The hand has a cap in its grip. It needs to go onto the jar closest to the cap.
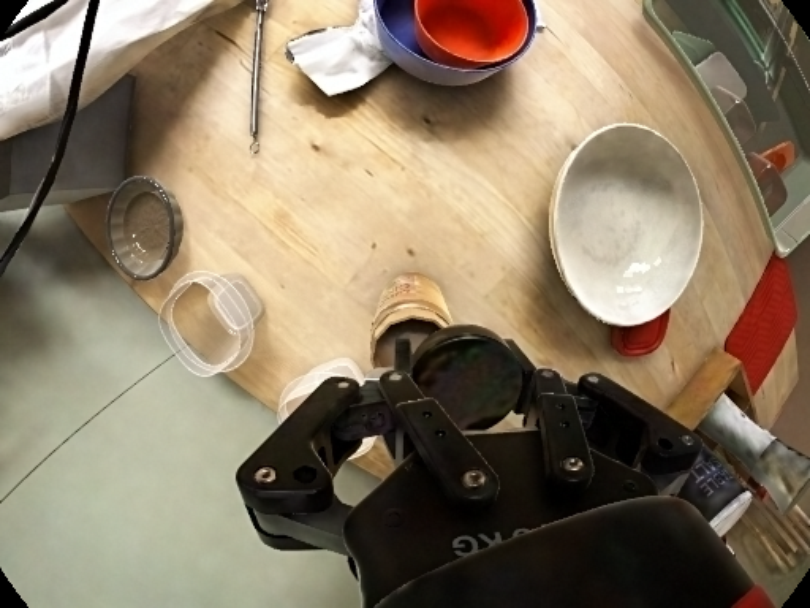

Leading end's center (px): (462, 373)
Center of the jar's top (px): (414, 356)
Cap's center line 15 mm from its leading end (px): (467, 391)
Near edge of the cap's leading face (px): (452, 324)
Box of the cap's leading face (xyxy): [408, 323, 513, 417]
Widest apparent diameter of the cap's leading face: 107 px
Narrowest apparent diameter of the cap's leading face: 92 px
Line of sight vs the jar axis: 25.9°
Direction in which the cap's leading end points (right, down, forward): [0.00, -0.29, 0.96]
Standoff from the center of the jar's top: 15 mm
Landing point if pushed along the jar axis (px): (457, 359)
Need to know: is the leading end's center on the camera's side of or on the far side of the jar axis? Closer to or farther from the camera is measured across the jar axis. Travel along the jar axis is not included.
Far side
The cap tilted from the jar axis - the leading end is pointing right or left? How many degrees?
Right, 0.7°
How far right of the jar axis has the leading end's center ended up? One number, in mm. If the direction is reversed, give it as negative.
20
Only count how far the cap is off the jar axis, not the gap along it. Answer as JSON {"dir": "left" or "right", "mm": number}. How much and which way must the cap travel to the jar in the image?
{"dir": "left", "mm": 20}
